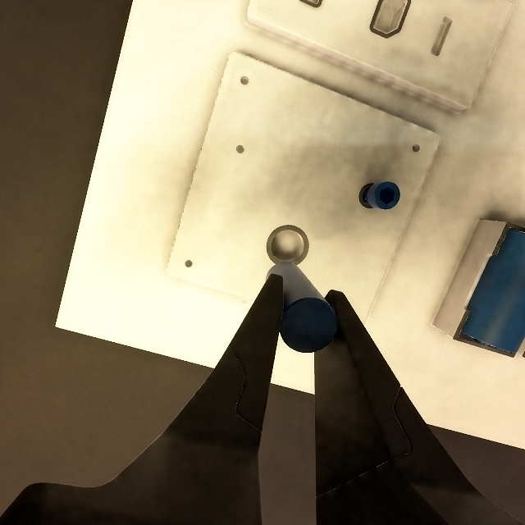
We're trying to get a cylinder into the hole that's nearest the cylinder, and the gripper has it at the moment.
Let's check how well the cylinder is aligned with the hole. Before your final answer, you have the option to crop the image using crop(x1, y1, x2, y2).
crop(230, 230, 380, 380)
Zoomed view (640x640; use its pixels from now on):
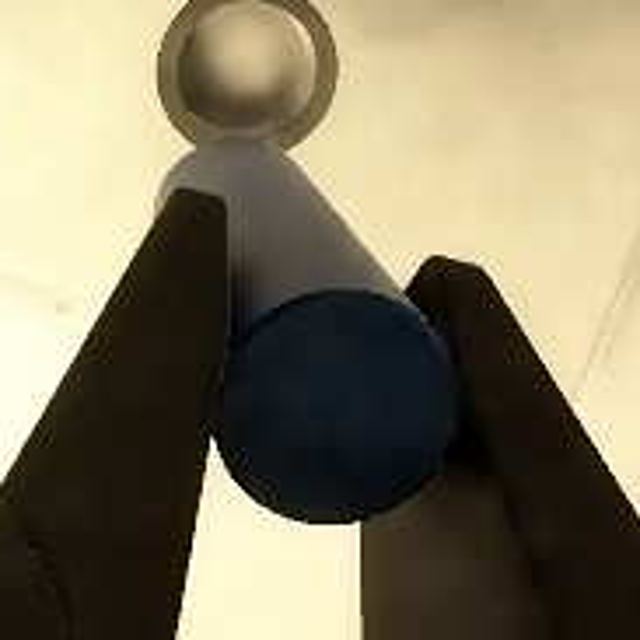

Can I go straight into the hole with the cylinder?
No. Shift the cylinder 0.0068 m right and 0.0086 m up in the image. Then slide it straight in.

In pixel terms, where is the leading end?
(234, 217)

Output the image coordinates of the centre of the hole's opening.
(247, 71)

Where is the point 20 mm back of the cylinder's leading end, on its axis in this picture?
(266, 277)

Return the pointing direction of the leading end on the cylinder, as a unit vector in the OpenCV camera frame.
[-0.07, -0.20, 0.98]

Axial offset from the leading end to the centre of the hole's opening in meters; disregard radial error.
Hard to tell from nearly end-on: probably 0.0250 to 0.0430 m. A look from the side would help.

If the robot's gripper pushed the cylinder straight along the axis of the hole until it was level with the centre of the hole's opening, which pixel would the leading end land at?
(191, 142)
